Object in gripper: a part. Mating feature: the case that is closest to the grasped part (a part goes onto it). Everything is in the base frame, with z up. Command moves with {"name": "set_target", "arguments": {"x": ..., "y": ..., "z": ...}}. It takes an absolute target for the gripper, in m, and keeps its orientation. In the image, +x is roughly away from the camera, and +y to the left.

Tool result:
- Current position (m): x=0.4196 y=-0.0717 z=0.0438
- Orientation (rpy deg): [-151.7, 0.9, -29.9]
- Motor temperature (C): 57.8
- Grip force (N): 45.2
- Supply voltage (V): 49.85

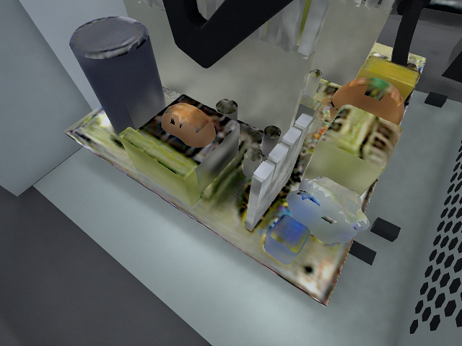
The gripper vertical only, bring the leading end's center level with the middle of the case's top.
{"name": "set_target", "arguments": {"x": 0.4196, "y": -0.0717, "z": 0.0339}}
